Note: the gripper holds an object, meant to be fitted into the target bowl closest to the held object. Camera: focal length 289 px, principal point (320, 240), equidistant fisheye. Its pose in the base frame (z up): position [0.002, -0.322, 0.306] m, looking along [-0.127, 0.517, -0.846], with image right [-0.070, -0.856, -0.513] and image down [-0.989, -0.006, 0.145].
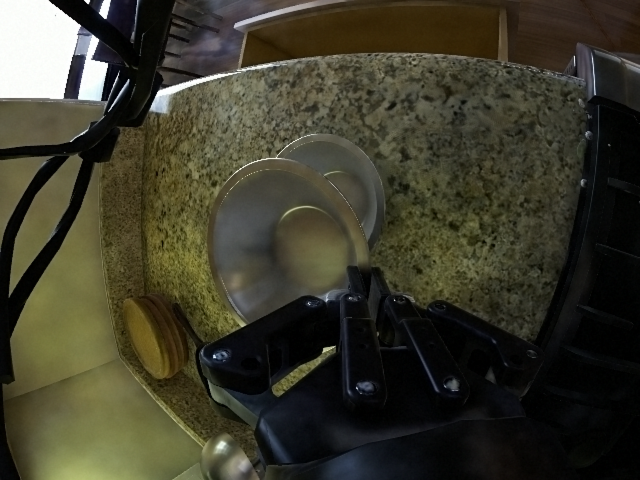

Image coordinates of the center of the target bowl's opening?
(315, 205)

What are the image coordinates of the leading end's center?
(309, 249)

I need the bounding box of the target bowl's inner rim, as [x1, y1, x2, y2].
[266, 140, 376, 268]

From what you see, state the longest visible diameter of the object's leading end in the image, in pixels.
92

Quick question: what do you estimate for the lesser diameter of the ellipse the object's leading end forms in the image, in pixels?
76

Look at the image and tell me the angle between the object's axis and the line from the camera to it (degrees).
34.7

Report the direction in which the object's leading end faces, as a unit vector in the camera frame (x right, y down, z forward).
[0.50, -0.17, 0.85]

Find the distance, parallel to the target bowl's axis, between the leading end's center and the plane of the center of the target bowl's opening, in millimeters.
46.5 mm

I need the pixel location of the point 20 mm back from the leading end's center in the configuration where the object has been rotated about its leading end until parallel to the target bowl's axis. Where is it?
(295, 254)

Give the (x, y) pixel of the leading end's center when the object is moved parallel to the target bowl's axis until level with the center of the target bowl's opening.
(336, 241)

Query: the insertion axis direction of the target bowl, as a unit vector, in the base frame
[0.00, 0.00, -1.00]

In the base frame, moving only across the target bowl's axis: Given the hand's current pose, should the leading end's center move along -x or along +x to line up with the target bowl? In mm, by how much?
35.1 mm +x

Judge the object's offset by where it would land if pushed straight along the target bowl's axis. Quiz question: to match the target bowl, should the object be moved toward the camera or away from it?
Away from it

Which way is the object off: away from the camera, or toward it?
toward

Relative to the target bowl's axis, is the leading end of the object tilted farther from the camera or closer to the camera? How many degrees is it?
0.3° farther
